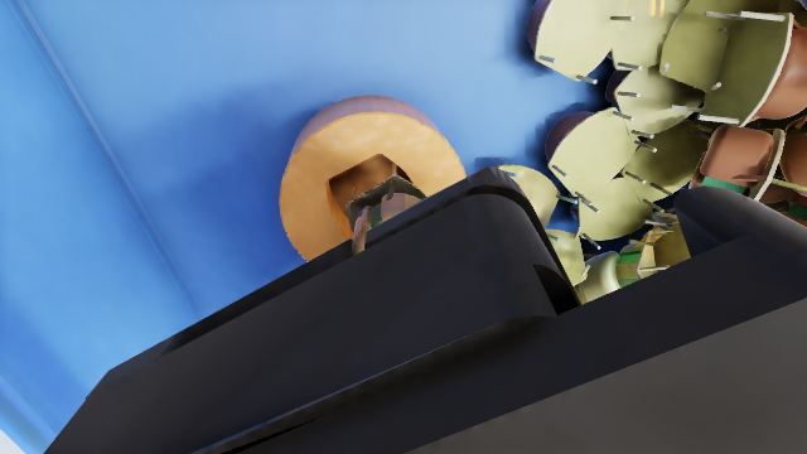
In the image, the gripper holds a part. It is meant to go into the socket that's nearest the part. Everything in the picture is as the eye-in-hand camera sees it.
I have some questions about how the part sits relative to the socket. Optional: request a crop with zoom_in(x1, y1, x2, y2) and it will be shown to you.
zoom_in(250, 50, 510, 310)
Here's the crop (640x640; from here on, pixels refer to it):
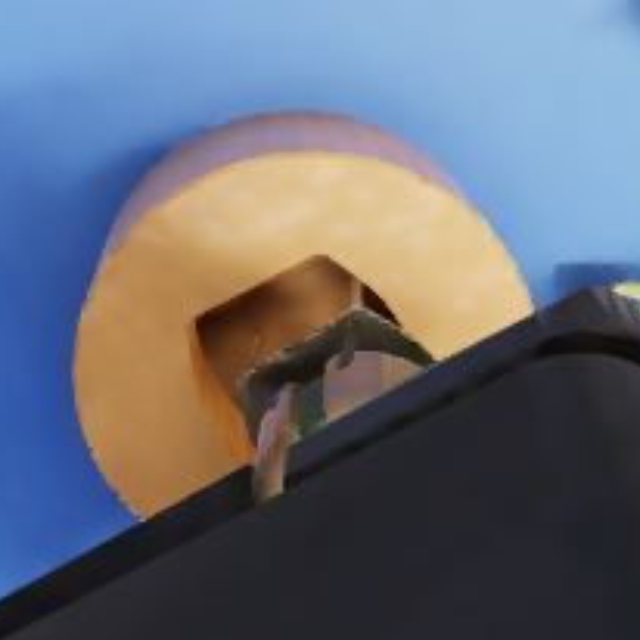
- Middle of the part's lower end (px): (363, 388)
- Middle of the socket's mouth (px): (313, 388)
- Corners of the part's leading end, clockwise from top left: (253, 338), (357, 275), (467, 436), (368, 490)
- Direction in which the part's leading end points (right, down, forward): [-0.02, -0.50, 0.87]
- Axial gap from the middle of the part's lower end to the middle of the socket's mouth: 1.4 mm
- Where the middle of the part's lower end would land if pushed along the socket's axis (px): (362, 384)
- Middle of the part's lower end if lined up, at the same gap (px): (313, 392)

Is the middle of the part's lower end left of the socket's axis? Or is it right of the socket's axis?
Right

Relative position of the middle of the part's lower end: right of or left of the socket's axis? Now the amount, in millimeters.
6.9 mm right

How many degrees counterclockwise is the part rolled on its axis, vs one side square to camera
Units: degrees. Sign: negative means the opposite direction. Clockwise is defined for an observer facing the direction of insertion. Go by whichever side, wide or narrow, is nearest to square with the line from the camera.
32

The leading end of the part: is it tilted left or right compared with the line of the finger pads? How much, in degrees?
Can't tell exactly from this view: somewhere between 5° left and 24° right. A closer look or another angle would help.
